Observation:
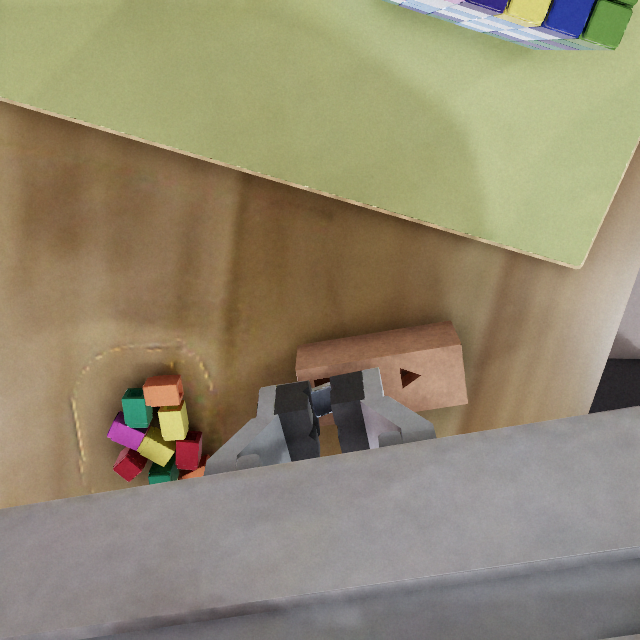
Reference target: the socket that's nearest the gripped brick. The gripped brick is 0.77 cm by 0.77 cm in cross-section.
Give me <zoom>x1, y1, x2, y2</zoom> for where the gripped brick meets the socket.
<zoom>290, 350, 390, 450</zoom>
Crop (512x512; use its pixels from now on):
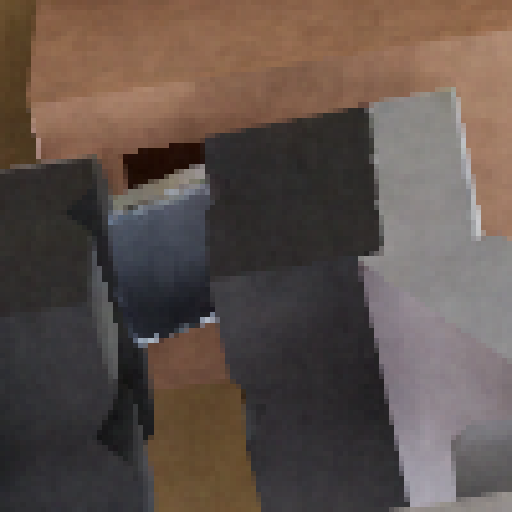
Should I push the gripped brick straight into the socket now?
No. Swing the gripped brick's tail end 4° right and 20° to the far side, pivoting on its leading end. Twist it 12° clockwise, as seen from its tail end. Then push it straight in.
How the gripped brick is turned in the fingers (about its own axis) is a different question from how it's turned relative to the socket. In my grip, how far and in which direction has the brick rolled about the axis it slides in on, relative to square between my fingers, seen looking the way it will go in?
11° counterclockwise
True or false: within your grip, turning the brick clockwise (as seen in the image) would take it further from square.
False
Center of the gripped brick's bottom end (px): (187, 237)
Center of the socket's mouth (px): (189, 205)
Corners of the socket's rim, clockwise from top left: (109, 155), (245, 134), (268, 254), (133, 275)
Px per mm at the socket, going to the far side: 14.6
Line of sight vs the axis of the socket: 28°
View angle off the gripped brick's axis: 9°
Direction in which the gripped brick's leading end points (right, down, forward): [0.08, -0.03, 1.00]
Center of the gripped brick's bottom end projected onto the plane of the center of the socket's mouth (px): (187, 205)
